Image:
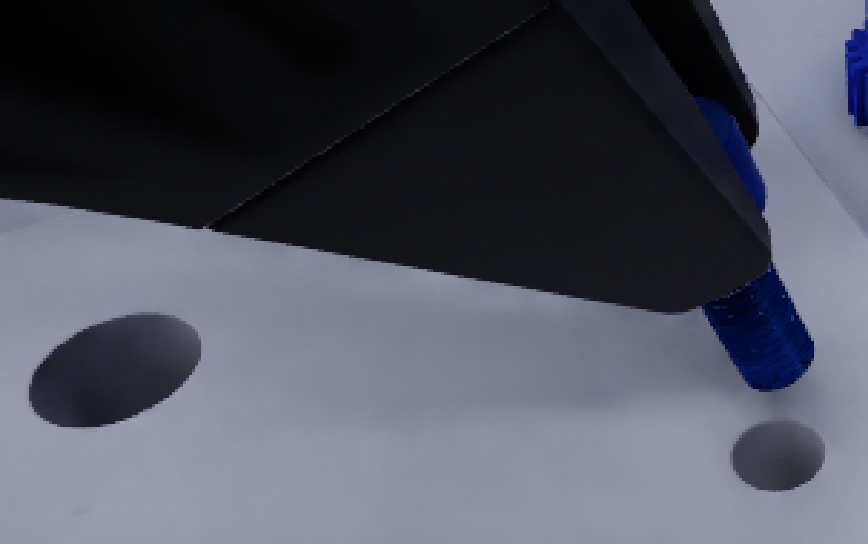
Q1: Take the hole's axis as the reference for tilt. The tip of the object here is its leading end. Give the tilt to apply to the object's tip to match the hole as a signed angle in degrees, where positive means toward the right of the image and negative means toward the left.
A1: -15°
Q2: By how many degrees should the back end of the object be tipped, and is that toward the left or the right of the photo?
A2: 15°, toward the right.
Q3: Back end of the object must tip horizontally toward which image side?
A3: Right
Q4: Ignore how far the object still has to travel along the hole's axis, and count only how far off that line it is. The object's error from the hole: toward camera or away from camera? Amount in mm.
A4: Away from camera, 8.5 mm.
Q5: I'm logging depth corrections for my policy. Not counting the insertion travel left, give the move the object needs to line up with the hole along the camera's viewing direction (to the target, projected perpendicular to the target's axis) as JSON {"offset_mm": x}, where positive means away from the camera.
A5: {"offset_mm": -8.5}
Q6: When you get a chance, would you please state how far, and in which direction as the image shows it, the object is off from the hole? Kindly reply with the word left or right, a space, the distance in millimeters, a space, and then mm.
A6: right 1.3 mm
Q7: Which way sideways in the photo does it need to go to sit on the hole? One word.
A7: left
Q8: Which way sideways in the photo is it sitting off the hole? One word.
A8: right
